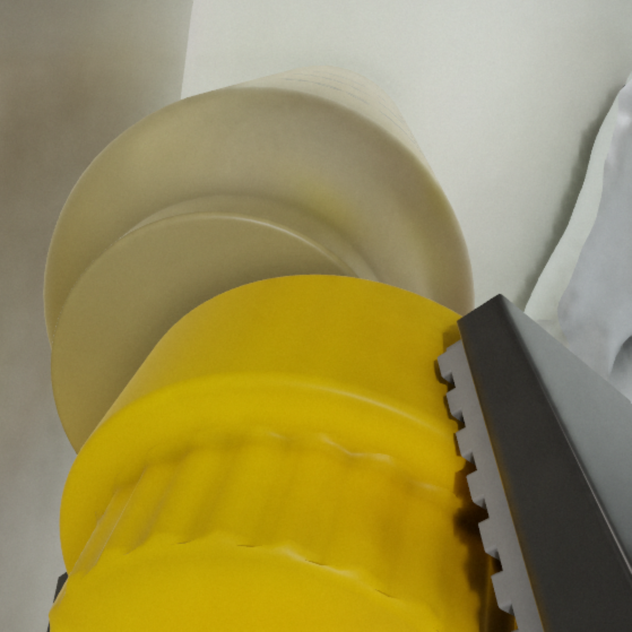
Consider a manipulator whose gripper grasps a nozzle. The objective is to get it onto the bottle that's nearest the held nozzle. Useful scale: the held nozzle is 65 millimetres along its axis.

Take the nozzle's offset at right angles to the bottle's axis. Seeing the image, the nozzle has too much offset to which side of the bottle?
The right
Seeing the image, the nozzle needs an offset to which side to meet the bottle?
The left
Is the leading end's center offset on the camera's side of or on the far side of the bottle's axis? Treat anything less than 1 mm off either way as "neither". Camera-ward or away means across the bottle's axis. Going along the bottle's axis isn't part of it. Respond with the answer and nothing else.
neither
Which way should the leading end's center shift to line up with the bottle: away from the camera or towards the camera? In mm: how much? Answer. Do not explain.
towards, 0.5 mm
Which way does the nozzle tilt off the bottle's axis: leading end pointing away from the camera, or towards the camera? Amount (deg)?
towards, 13°
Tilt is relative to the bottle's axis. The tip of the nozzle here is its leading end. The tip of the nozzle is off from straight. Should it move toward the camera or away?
away
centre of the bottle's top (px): (220, 388)
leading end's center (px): (338, 468)
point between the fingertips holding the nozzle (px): (312, 496)
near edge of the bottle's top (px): (256, 216)
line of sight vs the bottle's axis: 26°
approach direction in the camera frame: [0.11, -0.26, 0.96]
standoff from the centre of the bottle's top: 13.3 mm
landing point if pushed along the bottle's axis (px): (340, 420)
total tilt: 14°
